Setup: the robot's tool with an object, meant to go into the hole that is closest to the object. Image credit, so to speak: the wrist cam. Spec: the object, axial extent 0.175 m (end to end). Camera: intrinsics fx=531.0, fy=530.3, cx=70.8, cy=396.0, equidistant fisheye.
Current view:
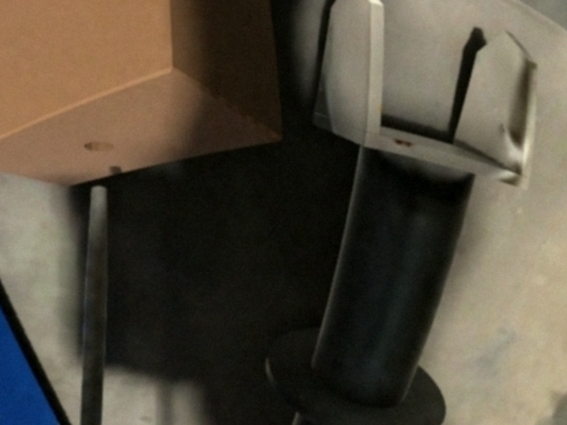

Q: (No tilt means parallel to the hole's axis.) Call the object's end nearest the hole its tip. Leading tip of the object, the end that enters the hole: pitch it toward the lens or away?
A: Toward the lens
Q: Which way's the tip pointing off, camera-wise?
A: Away from the camera.
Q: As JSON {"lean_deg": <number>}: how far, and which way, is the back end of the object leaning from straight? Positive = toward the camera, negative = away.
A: {"lean_deg": 6}
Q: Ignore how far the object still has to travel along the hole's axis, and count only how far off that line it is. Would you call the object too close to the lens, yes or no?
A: No
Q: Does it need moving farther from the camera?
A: No.
